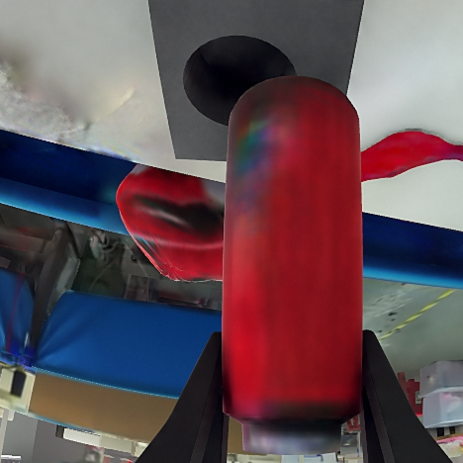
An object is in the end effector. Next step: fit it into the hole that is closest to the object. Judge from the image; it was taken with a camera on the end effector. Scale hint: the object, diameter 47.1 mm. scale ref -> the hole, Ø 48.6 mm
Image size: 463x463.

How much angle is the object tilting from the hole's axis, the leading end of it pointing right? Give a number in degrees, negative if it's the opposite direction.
-1.2

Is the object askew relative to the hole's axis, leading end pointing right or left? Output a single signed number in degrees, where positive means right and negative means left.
-1.2

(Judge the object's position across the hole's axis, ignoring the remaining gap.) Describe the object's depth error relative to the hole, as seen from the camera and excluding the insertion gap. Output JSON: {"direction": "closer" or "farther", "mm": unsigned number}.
{"direction": "closer", "mm": 5.5}

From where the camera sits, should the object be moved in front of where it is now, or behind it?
behind

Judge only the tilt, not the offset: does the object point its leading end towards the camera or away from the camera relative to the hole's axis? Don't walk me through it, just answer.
Towards
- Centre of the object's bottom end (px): (294, 119)
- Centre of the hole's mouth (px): (239, 85)
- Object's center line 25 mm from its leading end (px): (293, 176)
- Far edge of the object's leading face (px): (287, 155)
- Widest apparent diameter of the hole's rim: 116 px
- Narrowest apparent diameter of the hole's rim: 91 px
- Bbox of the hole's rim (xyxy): [183, 35, 298, 127]
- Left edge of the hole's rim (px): (182, 80)
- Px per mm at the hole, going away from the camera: 1.9
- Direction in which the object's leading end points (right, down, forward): [0.00, -0.83, 0.55]
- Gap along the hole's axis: 24.2 mm
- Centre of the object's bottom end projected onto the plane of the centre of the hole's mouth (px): (295, 80)
